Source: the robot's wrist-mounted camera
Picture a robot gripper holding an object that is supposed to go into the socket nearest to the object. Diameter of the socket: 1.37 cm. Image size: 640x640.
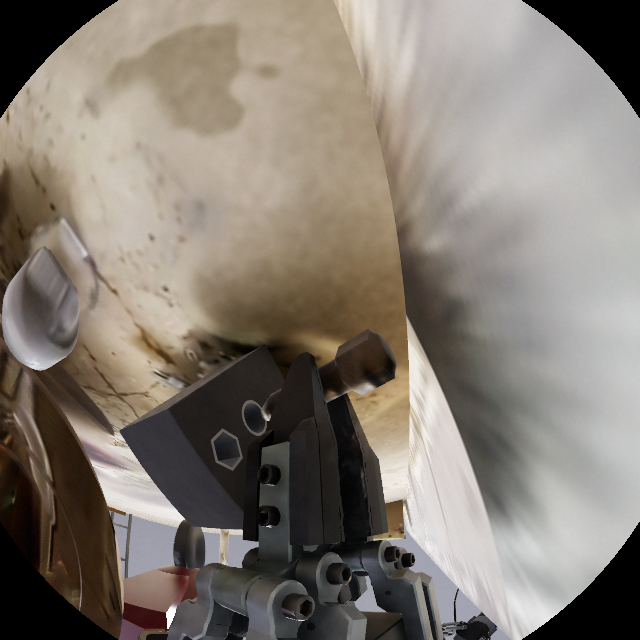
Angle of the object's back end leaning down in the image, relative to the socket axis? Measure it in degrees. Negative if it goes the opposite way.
-5

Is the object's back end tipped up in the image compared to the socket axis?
yes

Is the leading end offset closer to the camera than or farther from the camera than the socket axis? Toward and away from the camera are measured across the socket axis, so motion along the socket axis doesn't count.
closer

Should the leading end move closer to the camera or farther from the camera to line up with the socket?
farther

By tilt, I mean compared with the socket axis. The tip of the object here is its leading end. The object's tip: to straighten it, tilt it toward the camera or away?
Toward, by 5°.

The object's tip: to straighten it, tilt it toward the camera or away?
Toward, by 5°.

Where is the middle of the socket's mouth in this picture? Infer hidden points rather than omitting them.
(254, 417)

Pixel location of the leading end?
(265, 414)

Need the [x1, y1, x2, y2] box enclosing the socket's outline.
[243, 403, 265, 433]

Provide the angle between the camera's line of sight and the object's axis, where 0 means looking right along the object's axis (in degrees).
50°

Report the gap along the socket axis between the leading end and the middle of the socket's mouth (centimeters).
1.0 cm

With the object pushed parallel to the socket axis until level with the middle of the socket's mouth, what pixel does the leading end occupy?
(246, 420)

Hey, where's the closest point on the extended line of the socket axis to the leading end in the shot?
(273, 411)
